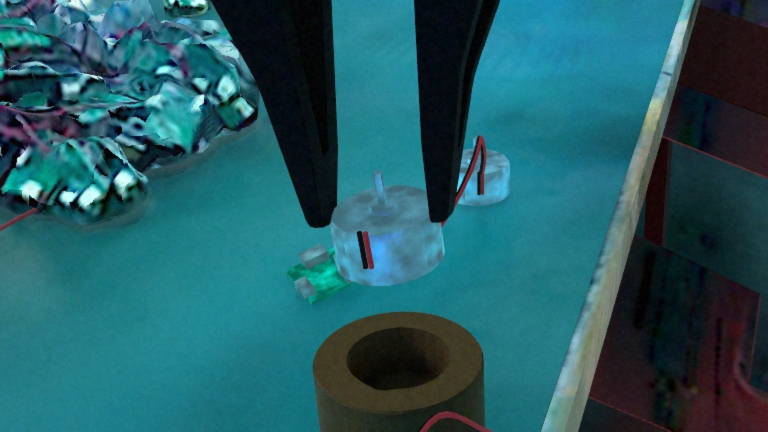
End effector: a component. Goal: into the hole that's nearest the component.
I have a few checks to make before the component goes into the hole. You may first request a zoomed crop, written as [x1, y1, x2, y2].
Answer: [180, 72, 540, 432]
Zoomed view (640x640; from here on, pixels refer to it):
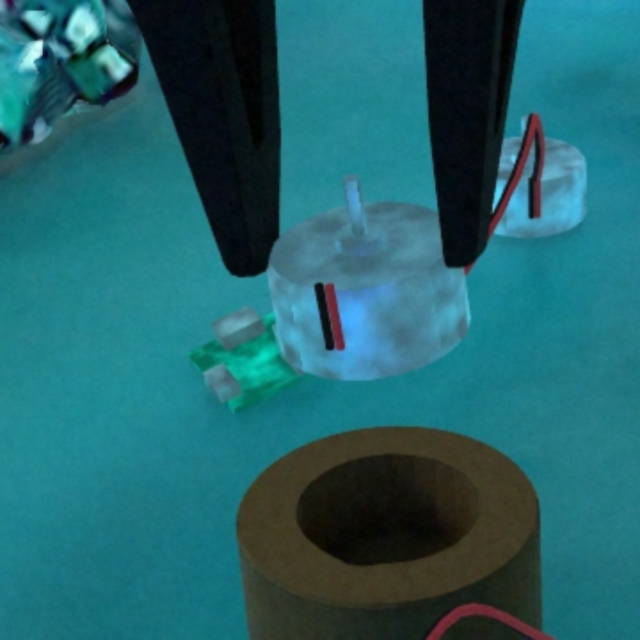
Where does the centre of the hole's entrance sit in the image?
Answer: (387, 508)
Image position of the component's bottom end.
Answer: (374, 328)
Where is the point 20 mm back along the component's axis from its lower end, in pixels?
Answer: (351, 185)
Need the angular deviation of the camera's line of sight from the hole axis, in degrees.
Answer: 54°
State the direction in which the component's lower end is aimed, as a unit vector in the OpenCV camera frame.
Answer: [0.14, 0.87, 0.47]
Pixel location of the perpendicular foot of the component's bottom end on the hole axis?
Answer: (374, 326)
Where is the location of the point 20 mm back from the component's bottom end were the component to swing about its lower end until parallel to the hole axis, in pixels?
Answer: (364, 183)
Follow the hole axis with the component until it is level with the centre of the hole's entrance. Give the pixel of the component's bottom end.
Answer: (387, 509)
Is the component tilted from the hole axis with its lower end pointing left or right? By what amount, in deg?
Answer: right, 4°
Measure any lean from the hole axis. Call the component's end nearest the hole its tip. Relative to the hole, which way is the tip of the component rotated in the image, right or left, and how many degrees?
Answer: Right, 4 degrees
